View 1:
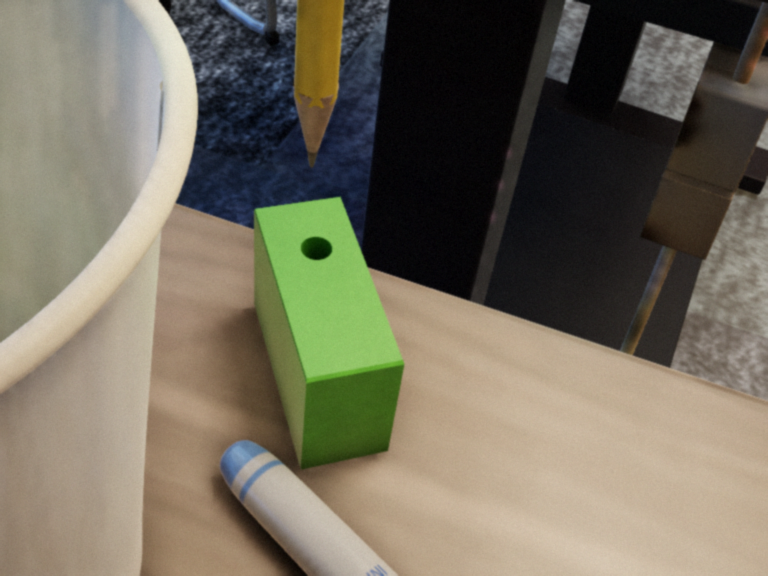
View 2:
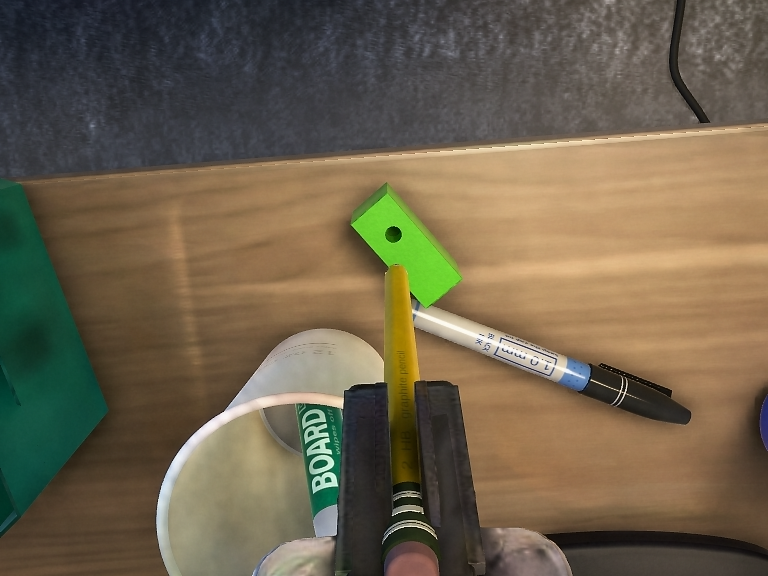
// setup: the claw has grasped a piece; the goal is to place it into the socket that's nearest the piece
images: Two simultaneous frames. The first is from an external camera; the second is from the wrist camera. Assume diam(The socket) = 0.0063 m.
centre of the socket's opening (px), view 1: x=316, y=248
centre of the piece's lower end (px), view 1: x=311, y=166
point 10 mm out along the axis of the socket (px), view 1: x=318, y=212
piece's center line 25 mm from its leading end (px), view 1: x=318, y=45
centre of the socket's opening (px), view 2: x=393, y=234
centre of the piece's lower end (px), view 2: x=395, y=264
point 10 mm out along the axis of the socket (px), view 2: x=393, y=239
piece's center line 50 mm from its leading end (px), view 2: x=397, y=302
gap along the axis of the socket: 26.3 mm
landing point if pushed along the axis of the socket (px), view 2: x=394, y=248
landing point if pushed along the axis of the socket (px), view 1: x=306, y=266
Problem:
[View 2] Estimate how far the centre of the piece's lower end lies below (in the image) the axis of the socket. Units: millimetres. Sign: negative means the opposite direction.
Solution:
5.4
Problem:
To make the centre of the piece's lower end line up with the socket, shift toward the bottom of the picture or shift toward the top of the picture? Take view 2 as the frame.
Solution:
up
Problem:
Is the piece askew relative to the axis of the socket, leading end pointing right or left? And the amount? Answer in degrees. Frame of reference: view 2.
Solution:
0°
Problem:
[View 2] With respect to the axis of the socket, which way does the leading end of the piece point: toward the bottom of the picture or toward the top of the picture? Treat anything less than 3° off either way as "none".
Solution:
none
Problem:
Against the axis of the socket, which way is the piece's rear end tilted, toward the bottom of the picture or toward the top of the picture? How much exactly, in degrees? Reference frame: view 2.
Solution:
up, 1°
